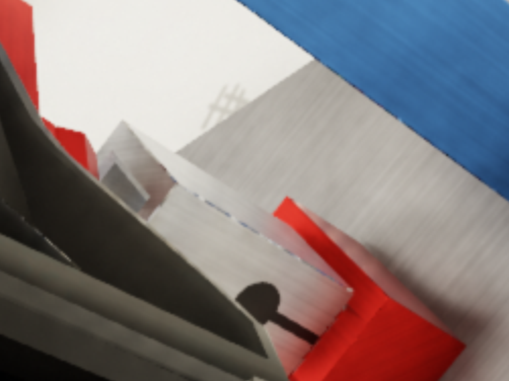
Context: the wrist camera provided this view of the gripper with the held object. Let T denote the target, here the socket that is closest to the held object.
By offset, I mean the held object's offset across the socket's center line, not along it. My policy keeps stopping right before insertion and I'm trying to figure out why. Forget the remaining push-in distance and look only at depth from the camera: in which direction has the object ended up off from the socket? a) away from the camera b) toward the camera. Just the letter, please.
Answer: b
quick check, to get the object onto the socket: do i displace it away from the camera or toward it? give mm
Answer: away from the camera, 3.1 mm
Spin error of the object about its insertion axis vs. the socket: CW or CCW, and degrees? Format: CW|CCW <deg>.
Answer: CW 20.0
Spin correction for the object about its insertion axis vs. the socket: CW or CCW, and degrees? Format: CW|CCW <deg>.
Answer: CCW 20.0
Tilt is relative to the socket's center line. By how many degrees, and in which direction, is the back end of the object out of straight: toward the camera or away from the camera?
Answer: 4.7°, away from the camera
